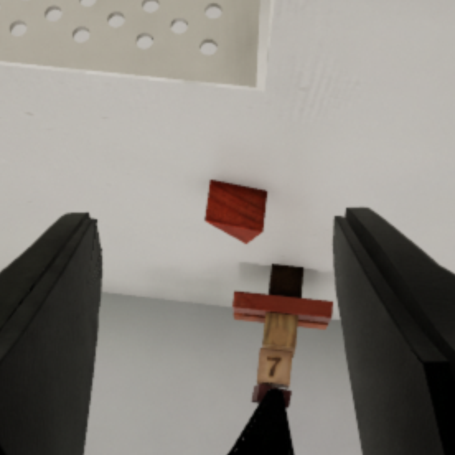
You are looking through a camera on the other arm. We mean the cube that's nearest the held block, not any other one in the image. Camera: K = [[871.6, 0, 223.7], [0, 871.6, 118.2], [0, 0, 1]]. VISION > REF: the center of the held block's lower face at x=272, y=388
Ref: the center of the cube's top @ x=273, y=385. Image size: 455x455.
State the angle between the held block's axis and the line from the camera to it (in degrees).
85.0°
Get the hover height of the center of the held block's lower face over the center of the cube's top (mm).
2 mm
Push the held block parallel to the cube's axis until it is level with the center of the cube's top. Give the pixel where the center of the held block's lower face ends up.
x=273, y=385
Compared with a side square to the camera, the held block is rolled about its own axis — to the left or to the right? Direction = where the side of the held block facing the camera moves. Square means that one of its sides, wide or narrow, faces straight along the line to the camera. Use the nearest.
right
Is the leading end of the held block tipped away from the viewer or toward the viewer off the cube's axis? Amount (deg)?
toward, 0.2°
